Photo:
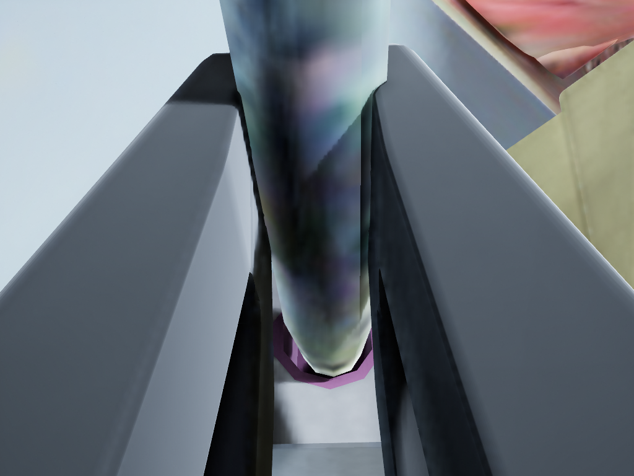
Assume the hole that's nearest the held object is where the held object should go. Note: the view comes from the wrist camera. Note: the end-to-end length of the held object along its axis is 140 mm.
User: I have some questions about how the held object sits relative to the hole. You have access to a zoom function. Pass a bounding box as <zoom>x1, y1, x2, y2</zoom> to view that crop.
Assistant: <zoom>160, 86, 550, 476</zoom>
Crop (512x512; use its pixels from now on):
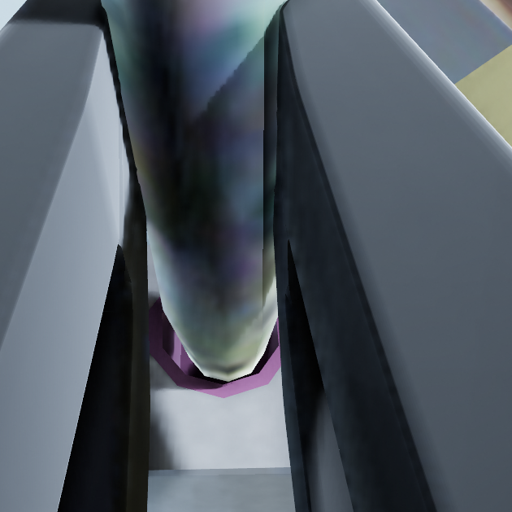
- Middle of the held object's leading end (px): (226, 342)
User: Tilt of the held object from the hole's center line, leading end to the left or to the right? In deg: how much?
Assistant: Right, 3.9 degrees
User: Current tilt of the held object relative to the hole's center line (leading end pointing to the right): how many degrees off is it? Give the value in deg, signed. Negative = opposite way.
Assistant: 3.9
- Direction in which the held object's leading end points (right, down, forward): [0.05, 0.50, 0.86]
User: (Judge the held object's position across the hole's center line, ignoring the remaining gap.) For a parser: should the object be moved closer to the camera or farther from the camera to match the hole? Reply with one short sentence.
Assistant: It should be moved farther from the camera.
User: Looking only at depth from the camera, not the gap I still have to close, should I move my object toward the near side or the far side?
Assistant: Toward the far side.
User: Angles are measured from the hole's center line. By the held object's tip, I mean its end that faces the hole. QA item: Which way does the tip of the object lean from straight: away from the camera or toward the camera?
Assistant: The tip leans 8.3° away from the camera.
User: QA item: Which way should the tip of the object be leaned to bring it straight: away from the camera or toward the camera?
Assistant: The tip should be leaned 8.3° toward the camera.
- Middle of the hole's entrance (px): (219, 328)
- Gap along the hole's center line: 2.6 mm
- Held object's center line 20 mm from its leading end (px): (217, 227)
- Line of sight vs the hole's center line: 30.9 degrees
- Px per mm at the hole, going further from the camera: 10.0
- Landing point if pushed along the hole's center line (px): (224, 358)
